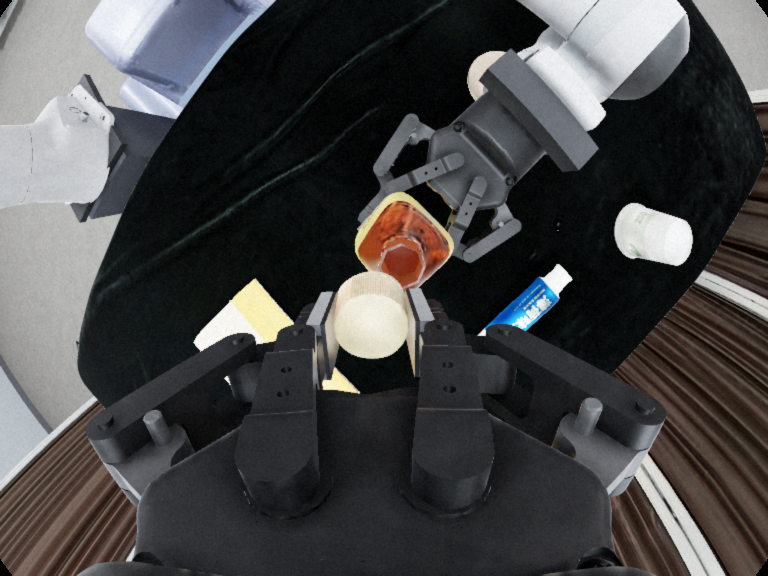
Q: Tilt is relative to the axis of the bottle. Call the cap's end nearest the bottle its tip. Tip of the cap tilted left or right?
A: Left

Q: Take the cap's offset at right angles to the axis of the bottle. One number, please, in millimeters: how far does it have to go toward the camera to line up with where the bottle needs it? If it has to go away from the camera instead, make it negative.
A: +13.0 mm

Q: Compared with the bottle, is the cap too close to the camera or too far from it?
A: Too far

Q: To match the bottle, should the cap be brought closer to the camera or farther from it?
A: Closer

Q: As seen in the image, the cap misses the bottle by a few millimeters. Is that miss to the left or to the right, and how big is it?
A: To the left, 11.9 mm

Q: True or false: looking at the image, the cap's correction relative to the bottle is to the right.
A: True

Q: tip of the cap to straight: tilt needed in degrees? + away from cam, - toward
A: +4°
